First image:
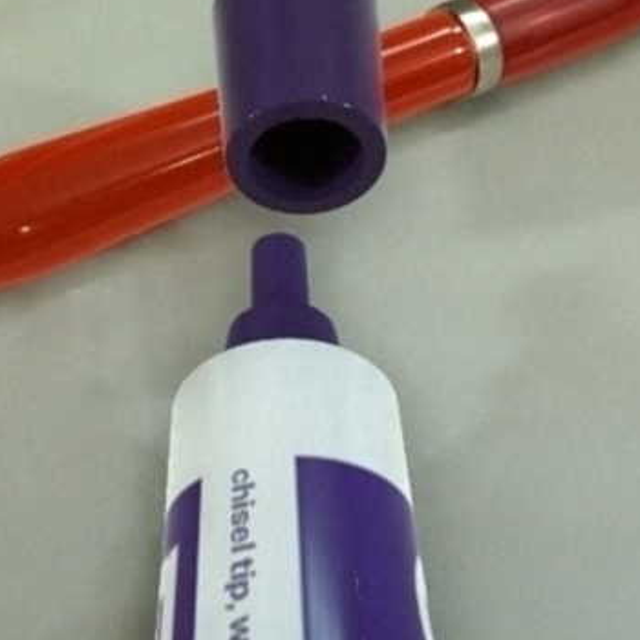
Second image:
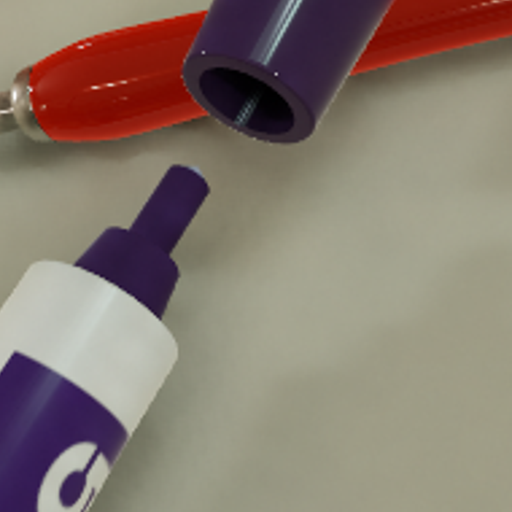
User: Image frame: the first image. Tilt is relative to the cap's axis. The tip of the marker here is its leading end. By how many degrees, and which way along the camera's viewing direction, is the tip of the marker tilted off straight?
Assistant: 6° away from the camera
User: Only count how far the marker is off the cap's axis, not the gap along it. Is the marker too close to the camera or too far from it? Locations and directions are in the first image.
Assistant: Too far
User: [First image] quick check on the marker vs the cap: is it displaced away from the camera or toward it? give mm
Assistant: away from the camera, 1.9 mm
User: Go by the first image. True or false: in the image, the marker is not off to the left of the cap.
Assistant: False
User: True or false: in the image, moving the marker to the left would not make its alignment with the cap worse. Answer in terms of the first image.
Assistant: False
